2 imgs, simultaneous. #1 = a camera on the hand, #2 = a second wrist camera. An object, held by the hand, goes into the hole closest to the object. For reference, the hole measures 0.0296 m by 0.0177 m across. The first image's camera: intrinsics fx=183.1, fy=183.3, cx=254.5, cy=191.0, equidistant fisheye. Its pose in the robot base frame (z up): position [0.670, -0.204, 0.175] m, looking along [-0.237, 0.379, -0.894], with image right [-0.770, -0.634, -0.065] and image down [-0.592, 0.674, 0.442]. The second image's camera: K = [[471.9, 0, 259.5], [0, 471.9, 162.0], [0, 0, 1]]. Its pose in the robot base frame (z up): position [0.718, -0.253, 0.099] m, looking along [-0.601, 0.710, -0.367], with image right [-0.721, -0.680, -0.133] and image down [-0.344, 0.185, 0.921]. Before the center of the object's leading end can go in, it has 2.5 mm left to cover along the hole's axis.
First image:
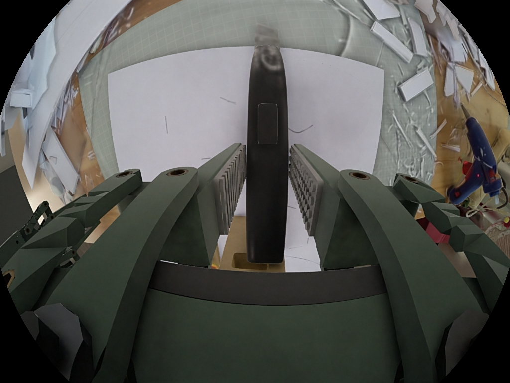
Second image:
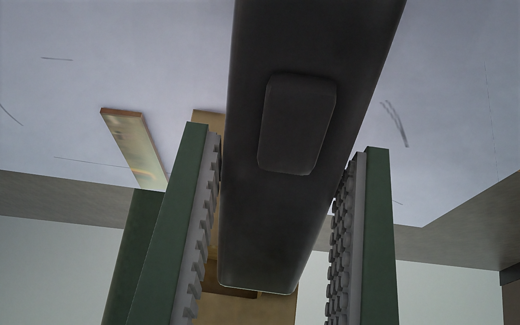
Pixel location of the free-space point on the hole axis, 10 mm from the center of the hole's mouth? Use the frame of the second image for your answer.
(225, 266)
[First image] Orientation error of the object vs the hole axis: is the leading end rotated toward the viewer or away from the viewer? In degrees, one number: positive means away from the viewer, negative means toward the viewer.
-12
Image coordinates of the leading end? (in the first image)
(265, 258)
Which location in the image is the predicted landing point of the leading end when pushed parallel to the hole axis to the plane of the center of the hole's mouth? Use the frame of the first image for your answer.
(265, 260)
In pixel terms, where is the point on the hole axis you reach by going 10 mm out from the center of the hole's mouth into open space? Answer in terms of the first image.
(250, 252)
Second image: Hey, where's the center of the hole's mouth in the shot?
(225, 270)
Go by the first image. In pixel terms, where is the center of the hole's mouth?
(250, 261)
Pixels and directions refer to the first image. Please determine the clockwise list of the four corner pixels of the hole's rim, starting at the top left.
(233, 252), (268, 254), (268, 270), (230, 267)
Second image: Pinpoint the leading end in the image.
(257, 270)
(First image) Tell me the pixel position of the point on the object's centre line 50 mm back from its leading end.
(266, 199)
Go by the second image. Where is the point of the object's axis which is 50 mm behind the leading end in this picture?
(270, 208)
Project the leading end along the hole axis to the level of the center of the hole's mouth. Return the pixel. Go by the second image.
(257, 271)
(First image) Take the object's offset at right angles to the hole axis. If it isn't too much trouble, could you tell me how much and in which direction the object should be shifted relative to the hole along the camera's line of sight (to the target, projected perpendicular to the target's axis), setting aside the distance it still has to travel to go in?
1.1 mm toward the camera
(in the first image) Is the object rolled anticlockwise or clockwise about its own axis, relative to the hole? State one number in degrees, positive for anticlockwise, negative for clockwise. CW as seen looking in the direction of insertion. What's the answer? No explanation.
0
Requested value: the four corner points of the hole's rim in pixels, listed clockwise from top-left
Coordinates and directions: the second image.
(191, 242), (267, 253), (261, 300), (182, 289)
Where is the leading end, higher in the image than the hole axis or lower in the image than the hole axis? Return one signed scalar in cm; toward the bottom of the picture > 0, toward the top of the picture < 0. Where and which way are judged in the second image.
0.01
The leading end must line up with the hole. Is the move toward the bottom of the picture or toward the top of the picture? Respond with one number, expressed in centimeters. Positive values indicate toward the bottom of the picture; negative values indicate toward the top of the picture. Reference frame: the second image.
-0.01
